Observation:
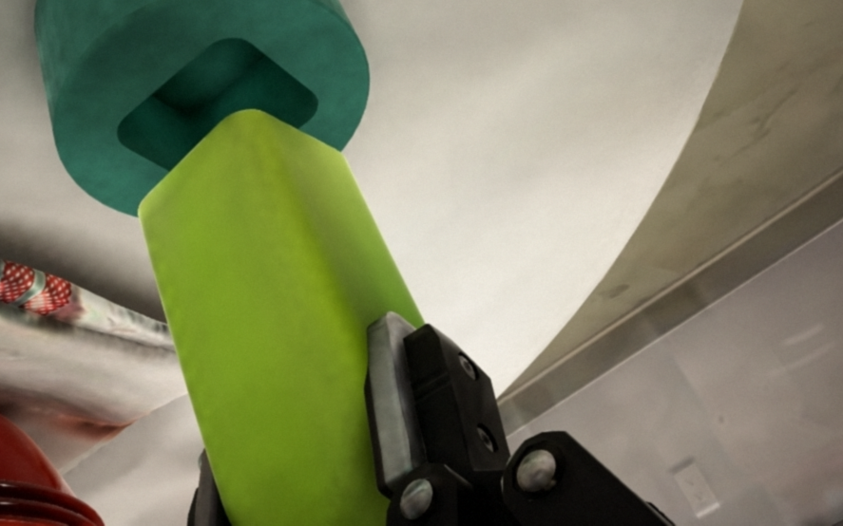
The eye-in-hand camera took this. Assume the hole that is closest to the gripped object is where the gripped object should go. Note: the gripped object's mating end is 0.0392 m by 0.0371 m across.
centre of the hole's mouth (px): (220, 119)
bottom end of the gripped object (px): (243, 185)
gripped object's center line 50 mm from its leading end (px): (312, 373)
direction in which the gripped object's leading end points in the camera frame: [-0.34, -0.75, 0.57]
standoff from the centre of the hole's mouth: 23.2 mm
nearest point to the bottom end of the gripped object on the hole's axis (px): (245, 189)
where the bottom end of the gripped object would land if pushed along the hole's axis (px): (218, 115)

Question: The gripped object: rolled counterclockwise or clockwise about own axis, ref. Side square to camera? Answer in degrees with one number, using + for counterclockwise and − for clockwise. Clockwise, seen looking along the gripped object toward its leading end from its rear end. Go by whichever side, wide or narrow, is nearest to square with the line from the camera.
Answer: 34.6

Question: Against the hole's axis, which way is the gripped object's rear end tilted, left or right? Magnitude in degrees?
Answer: right, 0.6°

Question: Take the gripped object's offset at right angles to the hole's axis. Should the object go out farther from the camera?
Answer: Yes

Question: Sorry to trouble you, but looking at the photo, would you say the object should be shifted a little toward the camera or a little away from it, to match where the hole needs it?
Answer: away

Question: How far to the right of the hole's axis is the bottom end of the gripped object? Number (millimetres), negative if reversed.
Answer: -0.1

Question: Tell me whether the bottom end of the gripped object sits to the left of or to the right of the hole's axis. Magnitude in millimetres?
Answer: left, 0.1 mm

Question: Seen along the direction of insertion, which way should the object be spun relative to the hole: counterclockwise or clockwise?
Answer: It should be spun clockwise.

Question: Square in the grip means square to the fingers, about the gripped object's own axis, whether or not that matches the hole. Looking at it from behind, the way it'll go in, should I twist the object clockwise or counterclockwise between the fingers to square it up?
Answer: clockwise
